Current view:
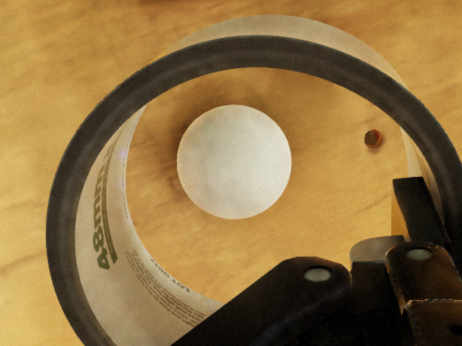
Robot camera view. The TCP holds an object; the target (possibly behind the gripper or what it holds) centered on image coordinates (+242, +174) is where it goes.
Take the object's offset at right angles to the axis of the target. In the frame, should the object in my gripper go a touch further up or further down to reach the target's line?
down

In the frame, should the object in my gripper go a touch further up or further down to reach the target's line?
down

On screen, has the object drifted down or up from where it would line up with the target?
Up

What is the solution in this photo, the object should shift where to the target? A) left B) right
A

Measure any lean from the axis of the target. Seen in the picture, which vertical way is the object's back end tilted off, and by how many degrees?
Down, 3.4°

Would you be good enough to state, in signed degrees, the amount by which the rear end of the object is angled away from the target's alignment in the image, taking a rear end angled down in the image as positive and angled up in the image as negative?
+3.4°

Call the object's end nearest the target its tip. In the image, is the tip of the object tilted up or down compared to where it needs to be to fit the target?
up

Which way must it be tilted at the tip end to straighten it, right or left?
left

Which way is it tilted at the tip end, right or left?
right

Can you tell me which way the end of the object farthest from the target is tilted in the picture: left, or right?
Left
